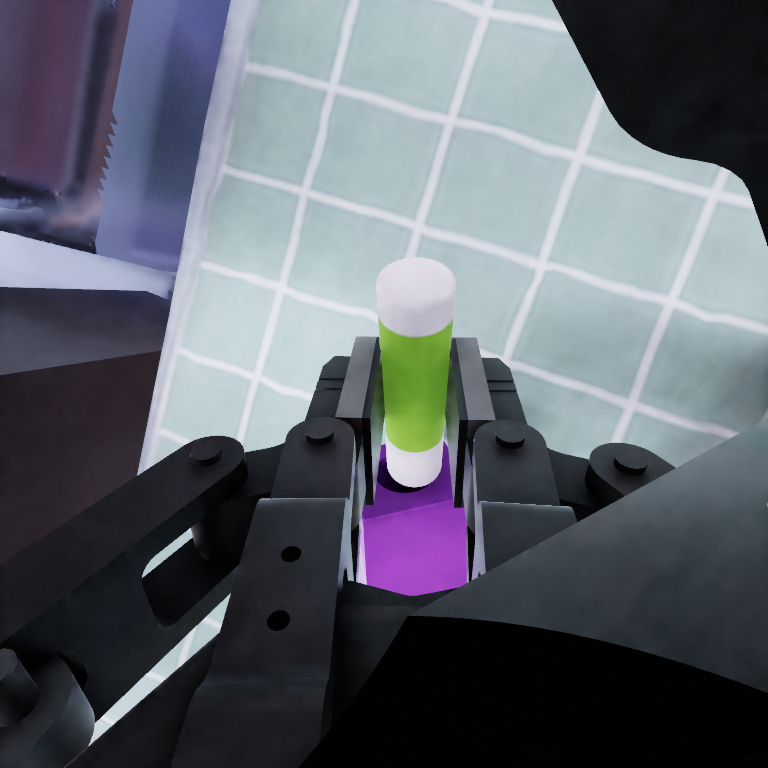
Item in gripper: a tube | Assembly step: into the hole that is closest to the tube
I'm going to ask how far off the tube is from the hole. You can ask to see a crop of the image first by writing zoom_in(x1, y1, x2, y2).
zoom_in(290, 240, 580, 530)
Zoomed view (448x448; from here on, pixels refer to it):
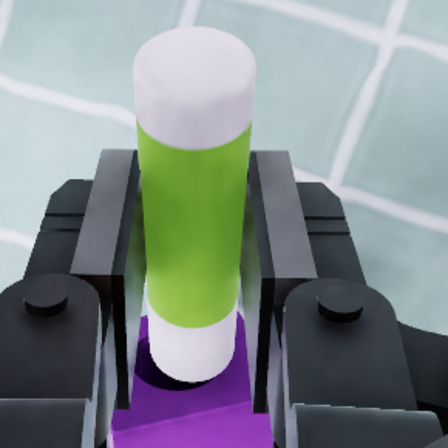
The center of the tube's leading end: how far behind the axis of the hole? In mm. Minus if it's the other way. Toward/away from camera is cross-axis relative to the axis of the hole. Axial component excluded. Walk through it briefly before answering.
Leading end at [191, 346], hole at [176, 358]
Gap along the axis ≈ 3.3 mm
Pushed straight in, it lands at [191, 359]
Its miss has a component of 1.5 px toward the viewer
Scale that way ≈ 3.38 px/mm
Offset = 1.5 / 3.38 = 0.4 mm
=> -0.4
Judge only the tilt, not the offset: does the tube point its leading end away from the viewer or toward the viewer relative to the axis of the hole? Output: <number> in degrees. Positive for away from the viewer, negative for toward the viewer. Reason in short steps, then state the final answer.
If it were straight, the tube would be seen about 50° from end-on
It's seen about 32° from end-on
Its tail end leans 50 - 32 = 18° toward the viewer, so its leading end points away from the viewer
=> 18
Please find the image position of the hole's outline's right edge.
[223, 358]
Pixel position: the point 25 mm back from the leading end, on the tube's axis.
[192, 268]
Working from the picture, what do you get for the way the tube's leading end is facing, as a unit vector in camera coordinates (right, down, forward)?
[0.04, 0.65, 0.75]
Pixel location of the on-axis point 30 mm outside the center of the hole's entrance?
[176, 230]
